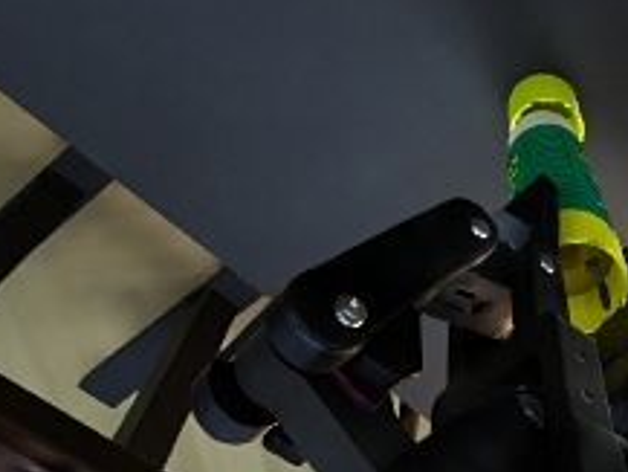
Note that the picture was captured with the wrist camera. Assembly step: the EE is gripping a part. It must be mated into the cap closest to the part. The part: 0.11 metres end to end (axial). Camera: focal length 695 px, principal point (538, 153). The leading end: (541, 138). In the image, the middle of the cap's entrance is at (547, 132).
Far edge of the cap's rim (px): (551, 161)
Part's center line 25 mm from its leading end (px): (546, 162)
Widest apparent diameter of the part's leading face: 61 px
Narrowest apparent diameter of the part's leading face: 57 px
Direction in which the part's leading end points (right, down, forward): [-0.07, -0.37, 0.93]
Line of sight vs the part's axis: 21°
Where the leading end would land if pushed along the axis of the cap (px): (540, 134)
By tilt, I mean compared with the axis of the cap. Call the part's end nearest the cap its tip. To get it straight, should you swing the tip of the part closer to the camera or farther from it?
closer
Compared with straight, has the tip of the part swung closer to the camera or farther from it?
farther
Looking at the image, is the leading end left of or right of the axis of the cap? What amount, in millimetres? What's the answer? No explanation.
2.7 mm left
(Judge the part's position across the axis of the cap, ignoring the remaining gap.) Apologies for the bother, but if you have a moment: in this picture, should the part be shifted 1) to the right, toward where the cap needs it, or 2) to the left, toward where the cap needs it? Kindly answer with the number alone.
1
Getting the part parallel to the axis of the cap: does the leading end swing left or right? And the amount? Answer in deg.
1° right
